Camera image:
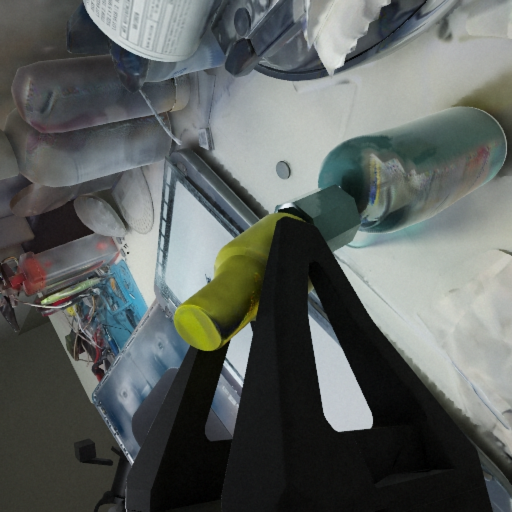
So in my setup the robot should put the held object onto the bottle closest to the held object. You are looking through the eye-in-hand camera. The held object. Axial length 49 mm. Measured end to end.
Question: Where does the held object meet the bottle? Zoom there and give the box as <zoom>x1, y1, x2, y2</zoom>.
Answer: <zoom>130, 170, 390, 430</zoom>
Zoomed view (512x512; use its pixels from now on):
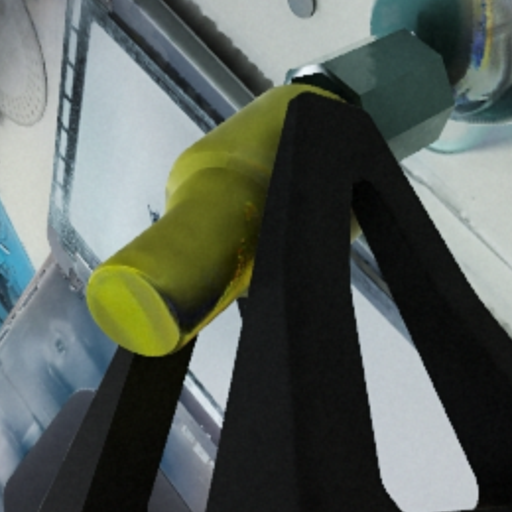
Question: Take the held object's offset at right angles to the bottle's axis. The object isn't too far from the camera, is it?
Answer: Yes, it is.
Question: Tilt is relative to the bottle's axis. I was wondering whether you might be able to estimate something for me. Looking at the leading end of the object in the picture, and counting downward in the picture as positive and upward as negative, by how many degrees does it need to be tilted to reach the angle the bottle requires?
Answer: +8°
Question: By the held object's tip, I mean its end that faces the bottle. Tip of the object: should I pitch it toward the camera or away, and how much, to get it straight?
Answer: Toward, 11°
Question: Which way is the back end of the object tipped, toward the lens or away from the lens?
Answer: Toward the lens
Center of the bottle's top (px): (323, 126)
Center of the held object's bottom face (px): (316, 158)
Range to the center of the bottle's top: 14.7 cm
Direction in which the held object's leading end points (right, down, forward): [0.56, -0.44, 0.70]
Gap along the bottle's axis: 3.4 mm
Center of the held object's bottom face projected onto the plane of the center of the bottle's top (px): (330, 151)
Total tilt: 14 degrees
